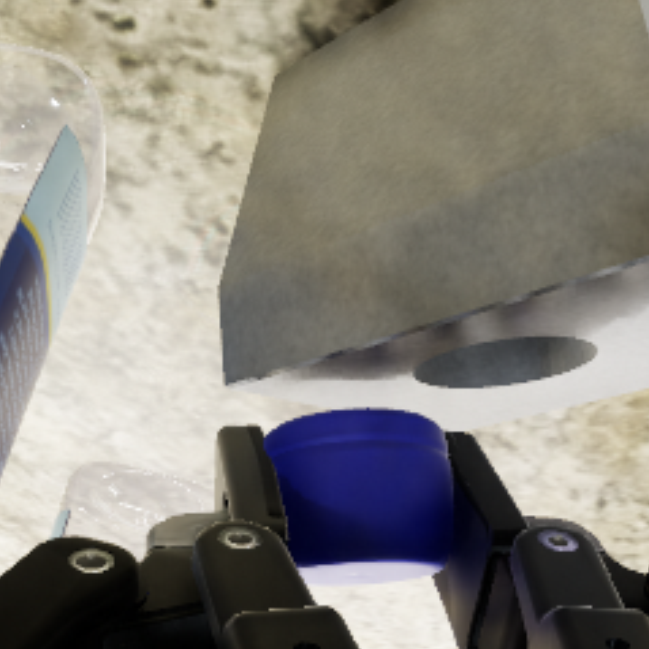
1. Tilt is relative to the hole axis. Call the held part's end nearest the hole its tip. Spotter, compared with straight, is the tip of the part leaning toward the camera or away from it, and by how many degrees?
Away from the camera, 5°
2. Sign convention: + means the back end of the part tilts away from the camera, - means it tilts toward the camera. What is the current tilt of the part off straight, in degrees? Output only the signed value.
-5
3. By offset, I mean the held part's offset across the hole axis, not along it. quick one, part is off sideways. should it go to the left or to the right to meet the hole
to the right
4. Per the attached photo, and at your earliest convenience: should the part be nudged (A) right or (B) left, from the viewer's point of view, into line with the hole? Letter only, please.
A
